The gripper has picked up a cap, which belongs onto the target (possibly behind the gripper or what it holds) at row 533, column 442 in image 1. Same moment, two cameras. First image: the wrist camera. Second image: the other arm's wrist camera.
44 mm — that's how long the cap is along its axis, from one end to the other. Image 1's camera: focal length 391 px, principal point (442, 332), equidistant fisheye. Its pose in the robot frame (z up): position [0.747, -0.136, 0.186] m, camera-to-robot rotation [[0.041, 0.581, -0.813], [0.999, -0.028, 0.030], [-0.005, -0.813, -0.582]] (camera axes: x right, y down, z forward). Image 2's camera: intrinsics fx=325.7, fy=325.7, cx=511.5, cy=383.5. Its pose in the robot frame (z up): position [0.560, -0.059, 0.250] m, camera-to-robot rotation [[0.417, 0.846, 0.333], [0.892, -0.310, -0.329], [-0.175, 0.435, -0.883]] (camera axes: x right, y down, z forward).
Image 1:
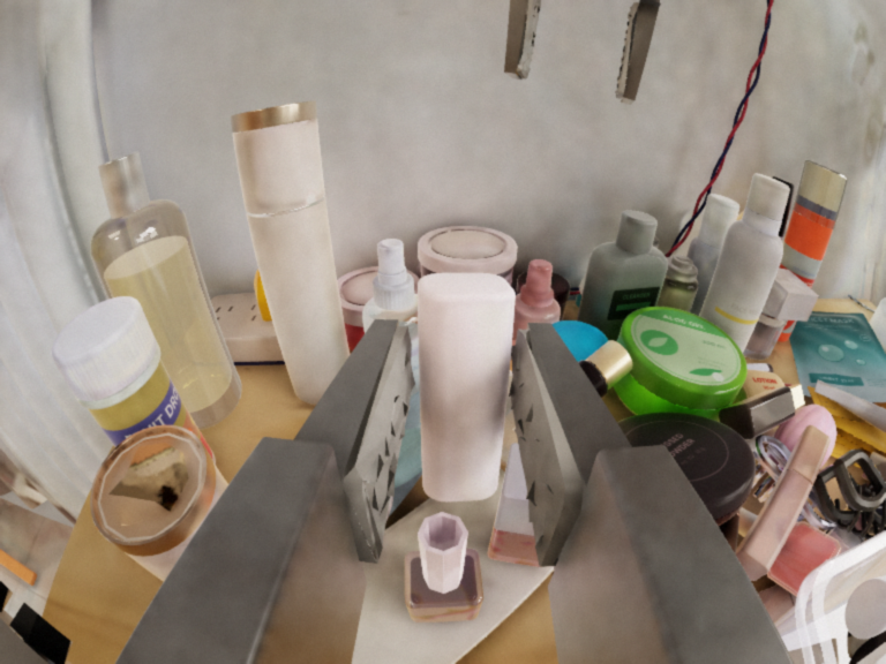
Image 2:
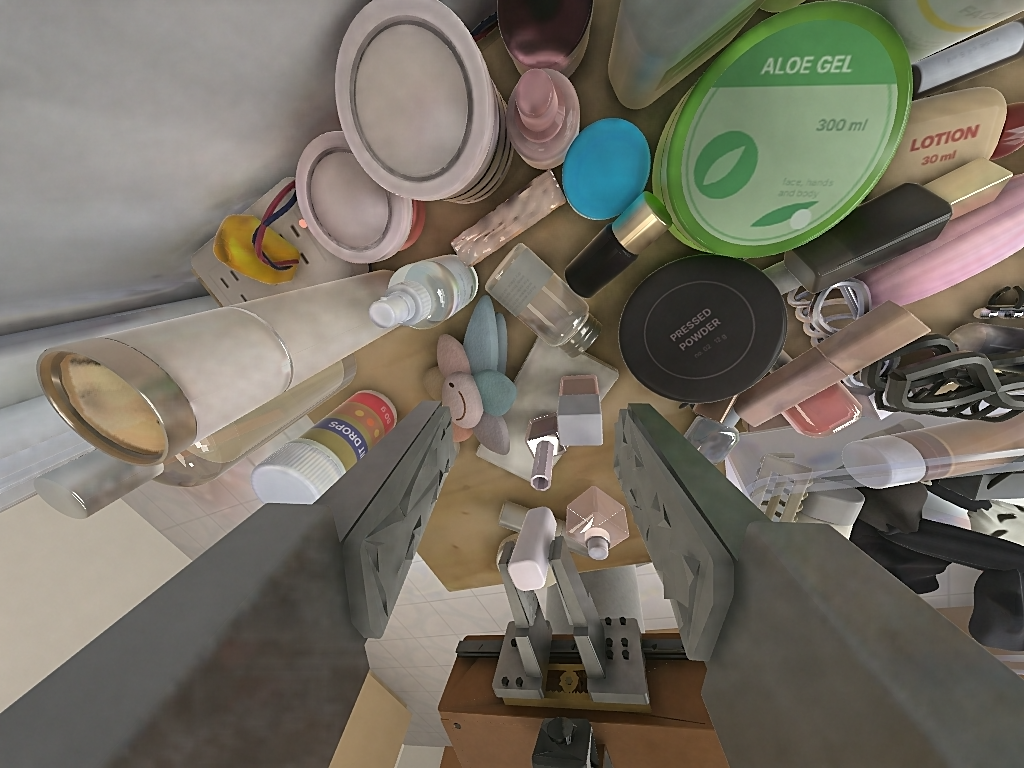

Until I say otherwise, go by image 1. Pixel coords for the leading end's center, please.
(459, 476)
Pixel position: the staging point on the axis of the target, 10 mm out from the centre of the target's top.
(442, 517)
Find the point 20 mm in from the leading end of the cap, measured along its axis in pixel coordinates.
(461, 400)
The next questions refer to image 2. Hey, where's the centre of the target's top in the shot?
(540, 483)
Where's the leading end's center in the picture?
(541, 519)
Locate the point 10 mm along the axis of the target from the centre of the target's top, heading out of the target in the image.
(539, 493)
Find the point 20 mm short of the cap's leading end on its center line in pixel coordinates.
(535, 542)
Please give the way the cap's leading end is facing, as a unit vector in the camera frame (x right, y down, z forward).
[0.25, -0.21, 0.94]
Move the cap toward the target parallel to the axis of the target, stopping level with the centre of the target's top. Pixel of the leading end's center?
(545, 482)
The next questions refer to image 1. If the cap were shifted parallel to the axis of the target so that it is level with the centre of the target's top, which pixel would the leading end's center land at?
(456, 534)
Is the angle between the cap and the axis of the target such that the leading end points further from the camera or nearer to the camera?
nearer
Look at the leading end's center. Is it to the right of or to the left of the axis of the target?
right
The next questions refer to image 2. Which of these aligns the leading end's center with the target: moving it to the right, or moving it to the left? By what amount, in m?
0.004 m left
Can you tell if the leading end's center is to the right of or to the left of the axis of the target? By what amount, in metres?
0.004 m right
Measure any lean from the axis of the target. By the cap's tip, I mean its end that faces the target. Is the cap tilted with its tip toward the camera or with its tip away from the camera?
It's tilted 13° with its tip away from the camera.
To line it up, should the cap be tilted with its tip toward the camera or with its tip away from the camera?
Tilt it 13° with its tip toward the camera.
